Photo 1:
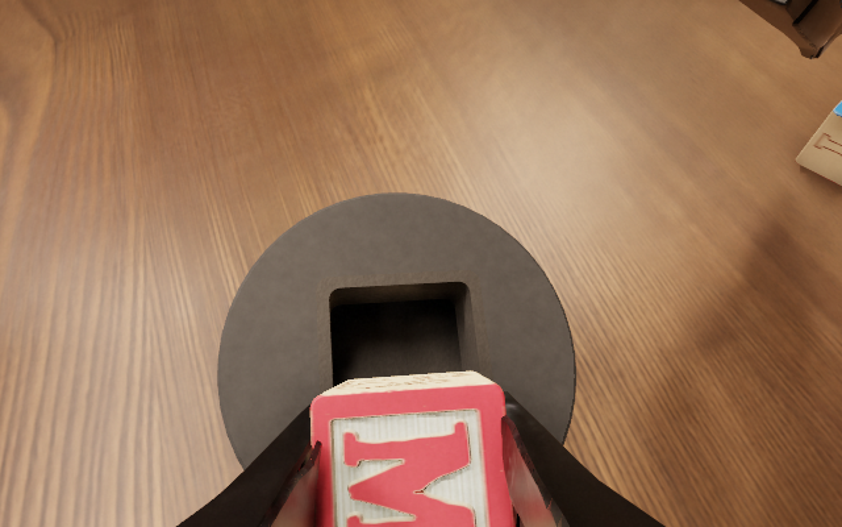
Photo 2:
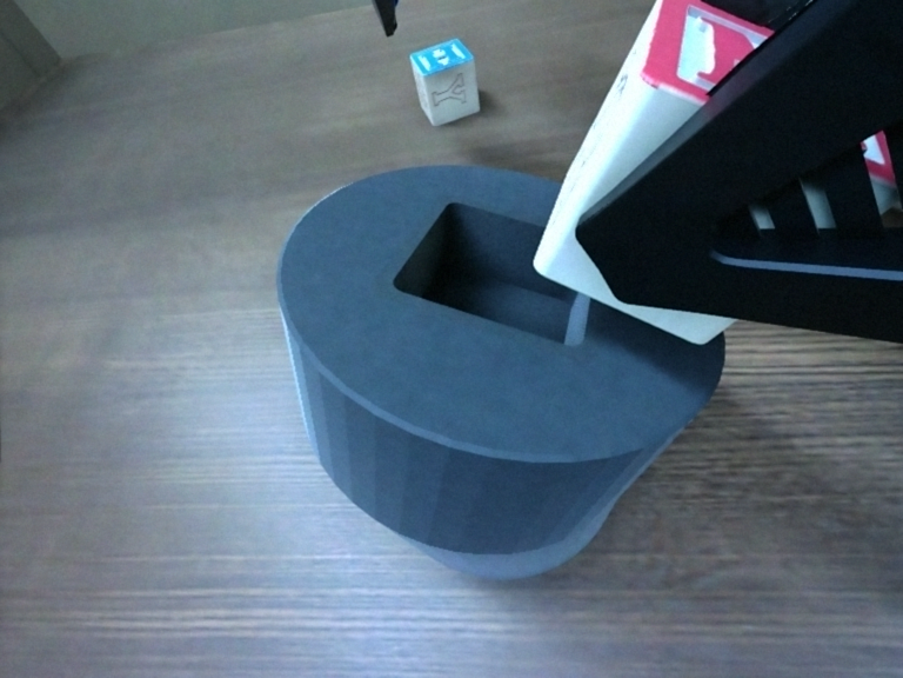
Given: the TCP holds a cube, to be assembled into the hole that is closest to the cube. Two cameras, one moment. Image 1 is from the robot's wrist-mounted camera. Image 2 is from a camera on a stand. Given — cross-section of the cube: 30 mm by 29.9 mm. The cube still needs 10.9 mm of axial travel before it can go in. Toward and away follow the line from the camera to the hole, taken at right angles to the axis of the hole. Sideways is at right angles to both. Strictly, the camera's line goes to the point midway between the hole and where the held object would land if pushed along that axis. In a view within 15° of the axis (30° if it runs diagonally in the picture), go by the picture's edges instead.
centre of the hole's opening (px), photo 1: x=406, y=355
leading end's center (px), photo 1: x=415, y=448
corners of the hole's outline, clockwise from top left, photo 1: x=328, y=288, x=468, y=280, x=487, y=425, x=335, y=441
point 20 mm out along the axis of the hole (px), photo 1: x=418, y=342
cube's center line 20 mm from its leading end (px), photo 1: x=414, y=473
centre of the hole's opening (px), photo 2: x=505, y=262
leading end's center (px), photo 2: x=629, y=249
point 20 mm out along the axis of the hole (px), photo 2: x=530, y=166
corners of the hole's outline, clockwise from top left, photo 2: x=450, y=200, x=599, y=243, x=581, y=349, x=387, y=287
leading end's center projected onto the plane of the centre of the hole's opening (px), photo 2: x=605, y=296
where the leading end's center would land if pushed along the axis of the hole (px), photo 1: x=409, y=446

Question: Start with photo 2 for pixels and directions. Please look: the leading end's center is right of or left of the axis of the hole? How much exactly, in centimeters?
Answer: 2.06 cm right

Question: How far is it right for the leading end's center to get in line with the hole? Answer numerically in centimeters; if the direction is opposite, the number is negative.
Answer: -2.06

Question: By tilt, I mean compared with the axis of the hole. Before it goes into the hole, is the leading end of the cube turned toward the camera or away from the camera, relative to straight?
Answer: away

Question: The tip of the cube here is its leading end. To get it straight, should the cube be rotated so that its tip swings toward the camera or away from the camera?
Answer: Toward the camera

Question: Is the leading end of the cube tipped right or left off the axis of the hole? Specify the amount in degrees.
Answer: 9 degrees left

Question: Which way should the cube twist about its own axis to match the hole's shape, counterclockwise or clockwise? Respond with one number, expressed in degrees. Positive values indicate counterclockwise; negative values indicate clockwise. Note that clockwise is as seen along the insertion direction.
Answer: 1

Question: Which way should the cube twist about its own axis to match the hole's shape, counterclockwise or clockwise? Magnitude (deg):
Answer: 1 degree counterclockwise
